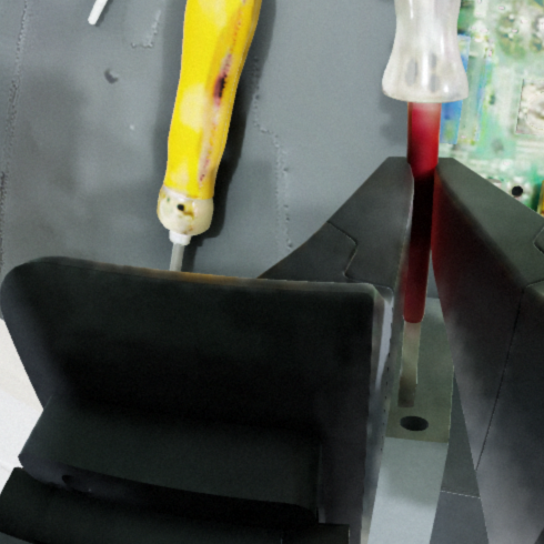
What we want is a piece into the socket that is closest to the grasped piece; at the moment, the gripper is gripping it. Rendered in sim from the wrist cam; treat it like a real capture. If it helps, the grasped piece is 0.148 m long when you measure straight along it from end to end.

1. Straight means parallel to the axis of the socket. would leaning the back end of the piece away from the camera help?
yes

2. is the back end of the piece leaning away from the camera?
no

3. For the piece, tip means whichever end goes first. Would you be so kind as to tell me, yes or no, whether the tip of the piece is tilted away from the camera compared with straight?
Yes

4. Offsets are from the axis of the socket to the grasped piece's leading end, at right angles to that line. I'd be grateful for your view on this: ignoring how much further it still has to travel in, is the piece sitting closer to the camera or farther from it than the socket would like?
farther

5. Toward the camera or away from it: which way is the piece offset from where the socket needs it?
Away

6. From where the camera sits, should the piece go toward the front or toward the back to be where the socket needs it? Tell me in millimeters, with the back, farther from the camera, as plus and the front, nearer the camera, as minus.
-3.3 mm

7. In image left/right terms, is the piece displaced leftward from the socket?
Yes

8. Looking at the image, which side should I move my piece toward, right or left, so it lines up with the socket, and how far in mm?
Right, 2.2 mm
